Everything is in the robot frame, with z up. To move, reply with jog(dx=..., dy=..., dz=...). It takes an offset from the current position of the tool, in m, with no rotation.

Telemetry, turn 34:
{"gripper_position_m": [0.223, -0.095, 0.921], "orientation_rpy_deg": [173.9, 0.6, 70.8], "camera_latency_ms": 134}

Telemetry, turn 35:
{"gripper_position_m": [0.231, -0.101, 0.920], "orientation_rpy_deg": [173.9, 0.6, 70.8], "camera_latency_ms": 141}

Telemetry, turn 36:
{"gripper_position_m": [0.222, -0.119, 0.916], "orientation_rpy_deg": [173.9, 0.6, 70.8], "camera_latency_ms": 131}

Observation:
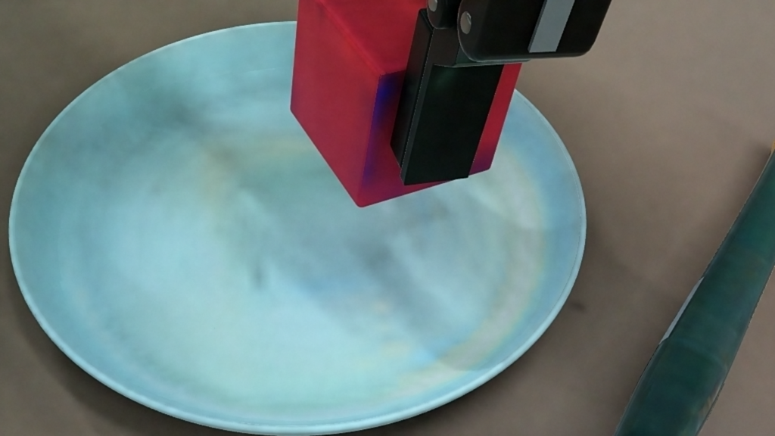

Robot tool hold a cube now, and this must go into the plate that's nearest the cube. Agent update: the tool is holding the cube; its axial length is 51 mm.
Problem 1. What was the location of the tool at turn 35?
[0.231, -0.101, 0.920]

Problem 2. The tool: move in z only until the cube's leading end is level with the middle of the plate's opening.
jog(dx=0.000, dy=0.000, dz=-0.011)
